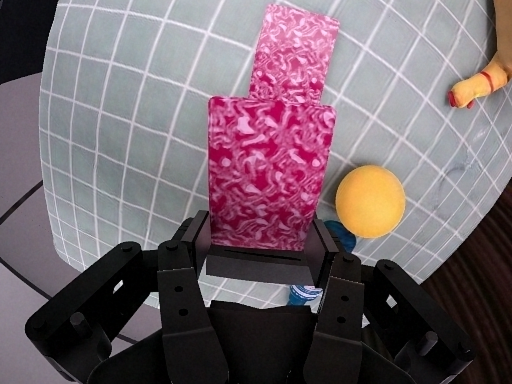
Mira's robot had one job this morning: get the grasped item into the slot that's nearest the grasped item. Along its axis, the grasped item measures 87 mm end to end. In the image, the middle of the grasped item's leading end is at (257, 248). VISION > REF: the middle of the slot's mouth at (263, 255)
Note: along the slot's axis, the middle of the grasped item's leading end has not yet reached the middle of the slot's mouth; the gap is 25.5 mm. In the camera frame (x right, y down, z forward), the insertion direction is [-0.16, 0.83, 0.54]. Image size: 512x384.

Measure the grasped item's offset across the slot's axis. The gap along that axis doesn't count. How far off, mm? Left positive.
4.7 mm

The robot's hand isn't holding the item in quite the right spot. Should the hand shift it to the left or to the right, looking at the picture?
It should shift it to the right.

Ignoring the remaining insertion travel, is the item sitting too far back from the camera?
No.

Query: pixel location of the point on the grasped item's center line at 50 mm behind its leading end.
(266, 175)

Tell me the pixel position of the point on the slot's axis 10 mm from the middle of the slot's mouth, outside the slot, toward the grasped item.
(265, 246)

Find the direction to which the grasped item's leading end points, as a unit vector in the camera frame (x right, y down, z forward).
[-0.08, 0.85, 0.53]

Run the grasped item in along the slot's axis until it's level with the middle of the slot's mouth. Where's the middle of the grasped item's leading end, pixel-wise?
(251, 273)

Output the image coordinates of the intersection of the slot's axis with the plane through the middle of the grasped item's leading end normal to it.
(269, 230)

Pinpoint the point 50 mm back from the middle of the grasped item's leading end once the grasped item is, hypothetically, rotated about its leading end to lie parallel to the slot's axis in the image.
(274, 177)
